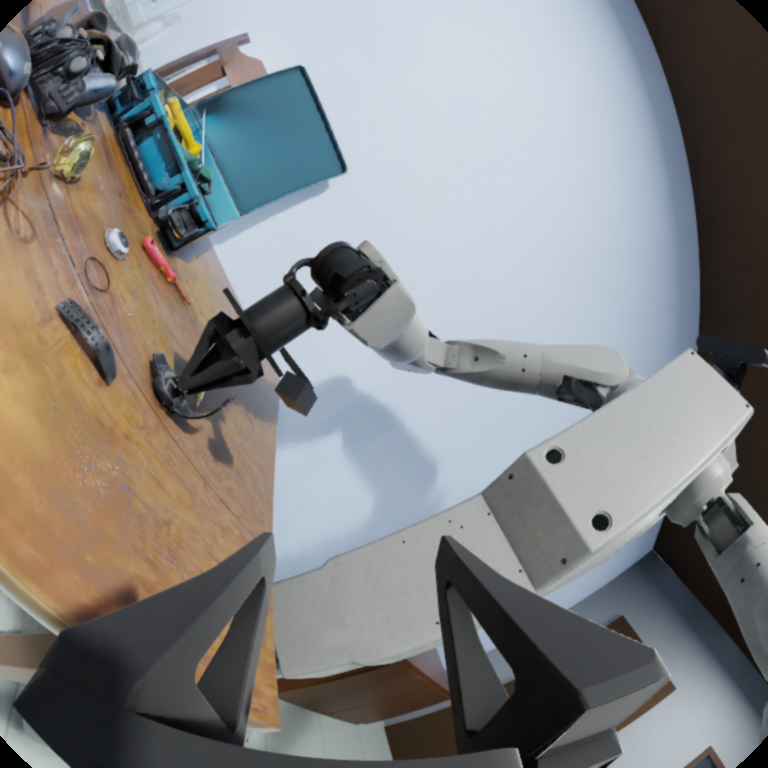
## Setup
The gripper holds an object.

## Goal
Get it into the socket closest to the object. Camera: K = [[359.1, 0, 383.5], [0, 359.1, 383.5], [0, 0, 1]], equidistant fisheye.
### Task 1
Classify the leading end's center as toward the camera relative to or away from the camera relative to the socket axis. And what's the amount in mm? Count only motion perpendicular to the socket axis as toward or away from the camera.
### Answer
Can't tell exactly from this view: somewhere between 2 mm toward and 9 mm away. A closer look or another angle would help.

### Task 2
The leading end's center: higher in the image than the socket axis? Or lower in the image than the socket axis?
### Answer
Lower

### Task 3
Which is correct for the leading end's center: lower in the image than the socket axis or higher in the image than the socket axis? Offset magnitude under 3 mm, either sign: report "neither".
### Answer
Lower
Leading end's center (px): x=181, y=387
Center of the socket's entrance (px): x=174, y=386
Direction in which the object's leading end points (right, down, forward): [-0.88, 0.44, -0.17]
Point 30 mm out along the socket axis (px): x=195, y=375
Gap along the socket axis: 7 mm
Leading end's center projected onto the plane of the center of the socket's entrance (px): x=175, y=390
